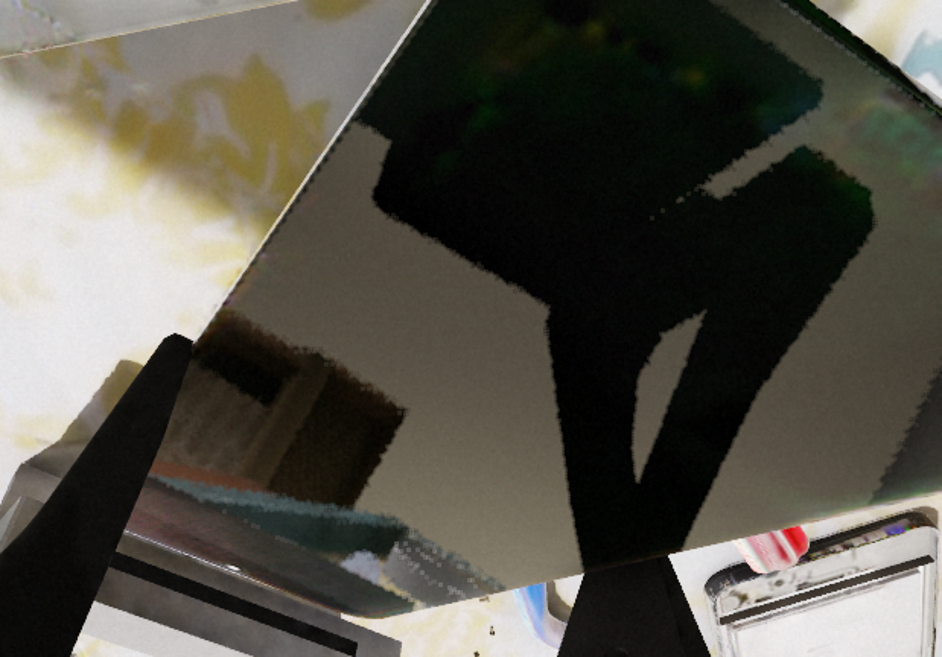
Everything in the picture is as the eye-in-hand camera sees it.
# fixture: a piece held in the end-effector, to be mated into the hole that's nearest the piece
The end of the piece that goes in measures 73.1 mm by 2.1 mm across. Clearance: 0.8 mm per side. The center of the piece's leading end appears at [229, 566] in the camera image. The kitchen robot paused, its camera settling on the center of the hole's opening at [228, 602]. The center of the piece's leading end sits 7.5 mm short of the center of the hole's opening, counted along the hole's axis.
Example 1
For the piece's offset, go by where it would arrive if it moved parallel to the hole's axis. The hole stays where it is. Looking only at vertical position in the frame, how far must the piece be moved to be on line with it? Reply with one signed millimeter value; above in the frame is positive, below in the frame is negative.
-7 mm

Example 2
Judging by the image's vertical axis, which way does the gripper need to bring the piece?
Down

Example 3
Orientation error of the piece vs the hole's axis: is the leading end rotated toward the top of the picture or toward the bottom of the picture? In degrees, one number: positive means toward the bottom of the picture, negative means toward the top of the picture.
0

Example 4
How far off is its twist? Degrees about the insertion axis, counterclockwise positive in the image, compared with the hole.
-2

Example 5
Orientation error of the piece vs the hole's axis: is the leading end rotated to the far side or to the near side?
Far side

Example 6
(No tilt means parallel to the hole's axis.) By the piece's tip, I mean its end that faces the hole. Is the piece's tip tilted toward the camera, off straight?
No.

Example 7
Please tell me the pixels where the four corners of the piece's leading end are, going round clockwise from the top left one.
[104, 513], [345, 606], [343, 615], [100, 522]

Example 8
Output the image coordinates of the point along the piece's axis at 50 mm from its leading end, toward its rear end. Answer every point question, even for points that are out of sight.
[314, 522]

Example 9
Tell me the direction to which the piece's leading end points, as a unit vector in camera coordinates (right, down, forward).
[-0.44, 0.40, 0.80]

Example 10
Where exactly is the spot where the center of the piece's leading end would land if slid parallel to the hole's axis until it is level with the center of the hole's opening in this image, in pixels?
[215, 573]

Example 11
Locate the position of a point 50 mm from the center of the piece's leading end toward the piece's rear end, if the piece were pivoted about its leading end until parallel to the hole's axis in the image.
[345, 507]

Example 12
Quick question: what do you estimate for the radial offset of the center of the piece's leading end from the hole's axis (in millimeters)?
7 mm
